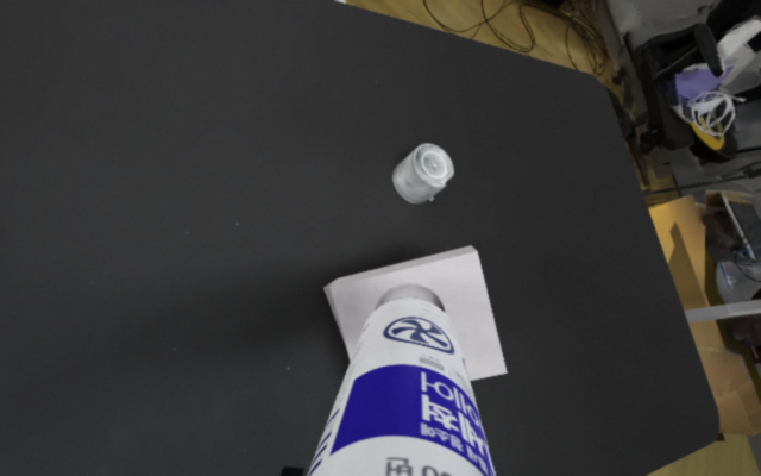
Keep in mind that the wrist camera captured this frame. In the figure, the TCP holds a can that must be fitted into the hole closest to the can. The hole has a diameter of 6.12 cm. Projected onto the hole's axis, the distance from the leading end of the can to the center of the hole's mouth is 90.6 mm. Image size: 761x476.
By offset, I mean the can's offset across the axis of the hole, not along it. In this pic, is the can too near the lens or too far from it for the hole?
Too near

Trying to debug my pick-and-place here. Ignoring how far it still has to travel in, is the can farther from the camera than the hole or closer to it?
Closer

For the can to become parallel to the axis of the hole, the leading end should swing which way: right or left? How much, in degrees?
0°

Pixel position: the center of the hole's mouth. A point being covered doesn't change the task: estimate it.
(409, 318)

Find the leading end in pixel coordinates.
(409, 341)

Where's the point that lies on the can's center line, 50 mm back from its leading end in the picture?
(407, 380)

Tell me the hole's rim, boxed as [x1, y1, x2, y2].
[374, 283, 445, 352]

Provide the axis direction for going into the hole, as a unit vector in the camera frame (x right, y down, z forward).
[0.09, -0.12, 0.99]

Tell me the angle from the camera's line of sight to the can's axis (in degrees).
22°

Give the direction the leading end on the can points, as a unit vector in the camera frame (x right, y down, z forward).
[0.09, -0.13, 0.99]

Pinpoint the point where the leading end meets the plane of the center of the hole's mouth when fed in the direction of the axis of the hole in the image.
(410, 302)

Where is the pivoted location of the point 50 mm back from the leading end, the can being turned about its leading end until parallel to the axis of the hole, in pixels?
(407, 379)
